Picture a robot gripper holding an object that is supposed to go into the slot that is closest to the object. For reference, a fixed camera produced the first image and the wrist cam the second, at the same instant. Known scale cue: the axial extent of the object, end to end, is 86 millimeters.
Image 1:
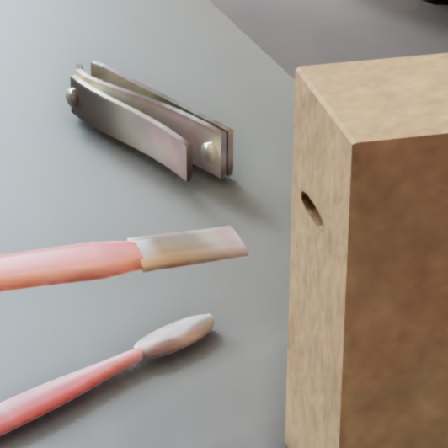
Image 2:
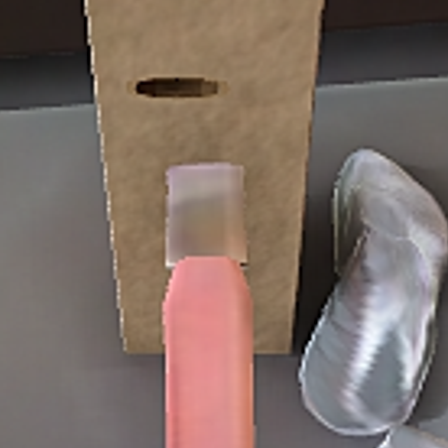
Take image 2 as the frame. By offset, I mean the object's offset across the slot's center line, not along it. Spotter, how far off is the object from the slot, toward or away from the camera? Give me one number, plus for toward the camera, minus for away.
-1.6 mm
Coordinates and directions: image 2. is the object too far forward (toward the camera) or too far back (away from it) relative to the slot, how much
too far back, 1.6 mm
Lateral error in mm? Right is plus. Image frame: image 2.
3.4 mm
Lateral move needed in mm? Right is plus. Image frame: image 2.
-3.4 mm
